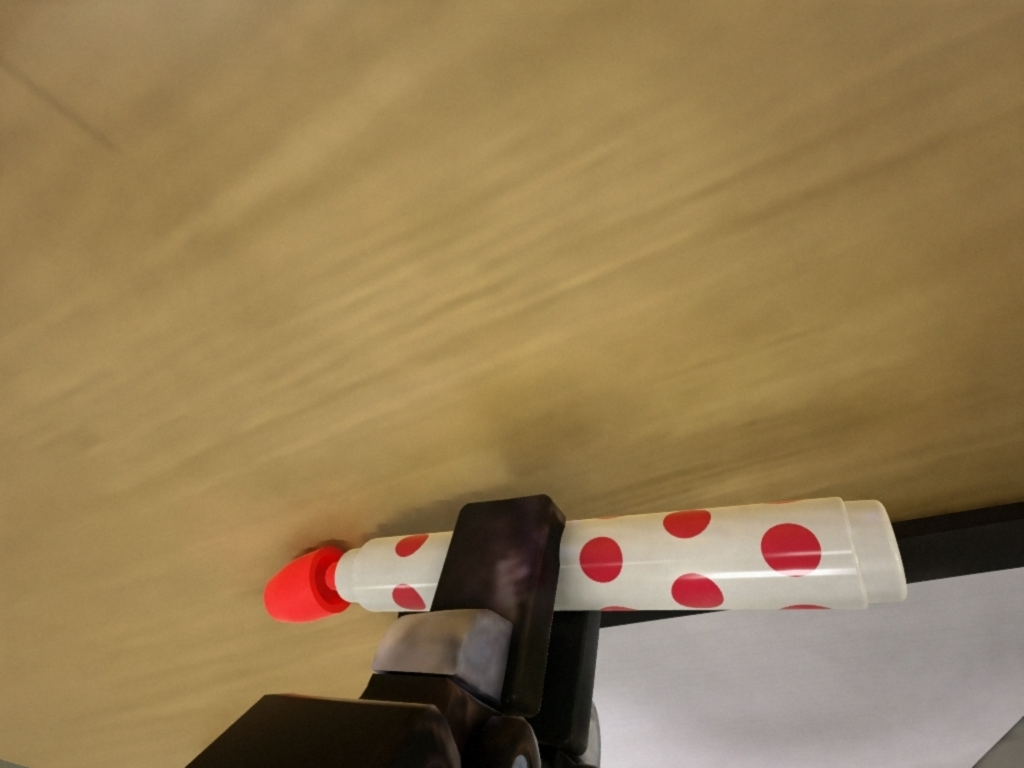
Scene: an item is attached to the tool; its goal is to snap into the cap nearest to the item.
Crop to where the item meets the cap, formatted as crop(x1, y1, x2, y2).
crop(260, 450, 470, 660)
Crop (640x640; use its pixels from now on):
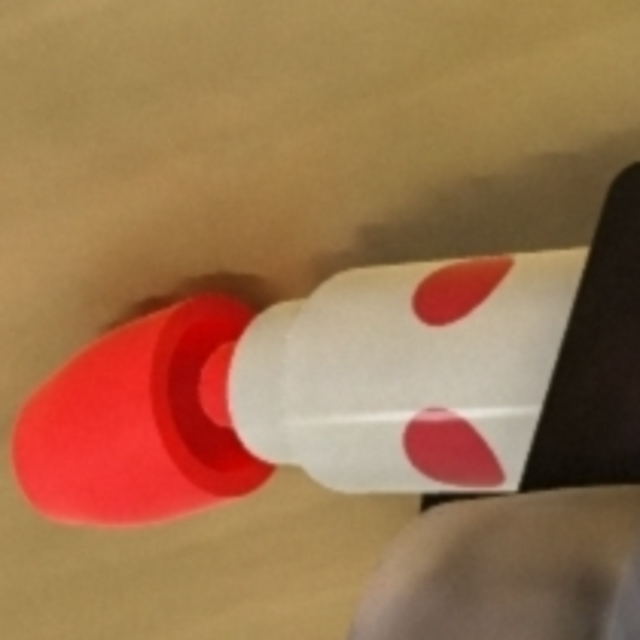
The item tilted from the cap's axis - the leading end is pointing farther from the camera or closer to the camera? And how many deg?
8 deg farther
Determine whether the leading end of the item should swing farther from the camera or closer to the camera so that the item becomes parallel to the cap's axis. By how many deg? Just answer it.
8 deg closer
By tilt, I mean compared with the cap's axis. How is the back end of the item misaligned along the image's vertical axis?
Tilted down
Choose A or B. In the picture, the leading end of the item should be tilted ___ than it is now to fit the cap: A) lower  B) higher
A
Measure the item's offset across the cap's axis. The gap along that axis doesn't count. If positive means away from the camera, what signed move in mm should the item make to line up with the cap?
+5 mm
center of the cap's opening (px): [224, 393]
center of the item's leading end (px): [221, 384]
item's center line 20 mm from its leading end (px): [402, 375]
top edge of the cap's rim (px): [205, 317]
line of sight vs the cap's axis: 49 deg
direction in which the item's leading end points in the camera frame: [-0.87, 0.20, 0.46]
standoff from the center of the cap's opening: 4 mm
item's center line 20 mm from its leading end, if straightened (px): [412, 315]
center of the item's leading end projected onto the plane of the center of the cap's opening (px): [185, 397]
